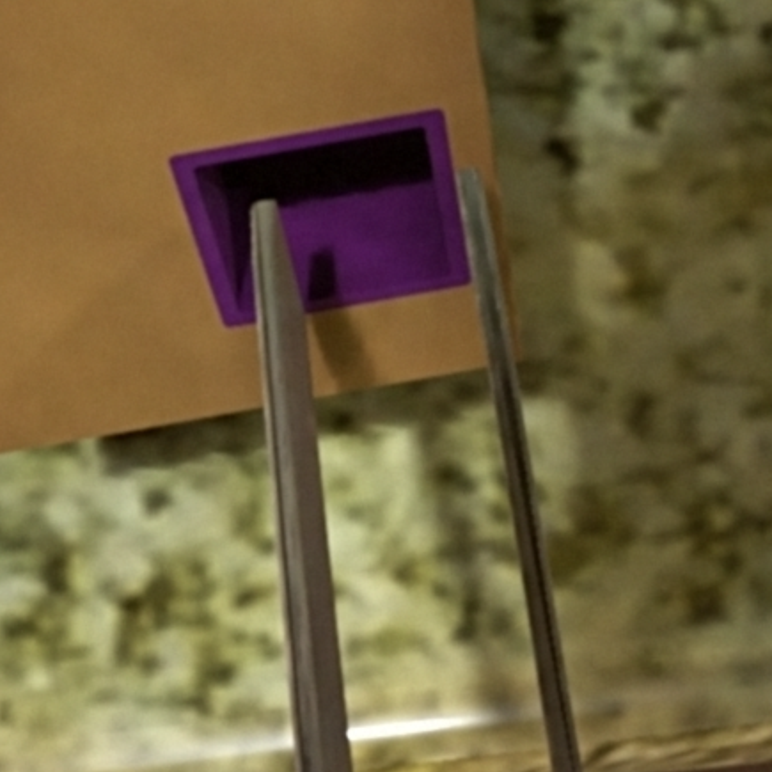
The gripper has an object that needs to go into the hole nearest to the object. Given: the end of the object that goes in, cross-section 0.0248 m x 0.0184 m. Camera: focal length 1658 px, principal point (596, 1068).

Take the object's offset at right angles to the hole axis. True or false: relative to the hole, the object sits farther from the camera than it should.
False
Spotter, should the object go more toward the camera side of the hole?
No
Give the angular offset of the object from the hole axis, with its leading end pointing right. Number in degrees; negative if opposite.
1
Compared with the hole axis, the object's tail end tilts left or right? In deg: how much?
Left, 1°
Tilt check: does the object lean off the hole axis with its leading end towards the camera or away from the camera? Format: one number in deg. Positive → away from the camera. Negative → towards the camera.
4
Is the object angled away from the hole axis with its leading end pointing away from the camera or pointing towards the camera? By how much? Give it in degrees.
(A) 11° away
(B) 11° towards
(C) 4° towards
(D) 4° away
D
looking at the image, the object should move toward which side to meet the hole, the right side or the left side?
the left side
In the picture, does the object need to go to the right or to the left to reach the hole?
It needs to go to the left.
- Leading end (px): (378, 247)
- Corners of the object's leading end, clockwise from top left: (249, 196), (477, 160), (496, 294), (285, 328)
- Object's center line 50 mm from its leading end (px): (419, 570)
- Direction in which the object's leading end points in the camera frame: [-0.14, -0.86, 0.48]
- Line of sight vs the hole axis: 38°
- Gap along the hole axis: 10.2 mm
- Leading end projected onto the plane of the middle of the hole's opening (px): (368, 185)
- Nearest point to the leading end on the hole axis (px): (336, 285)
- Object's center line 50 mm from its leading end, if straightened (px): (434, 597)
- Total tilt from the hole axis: 5°
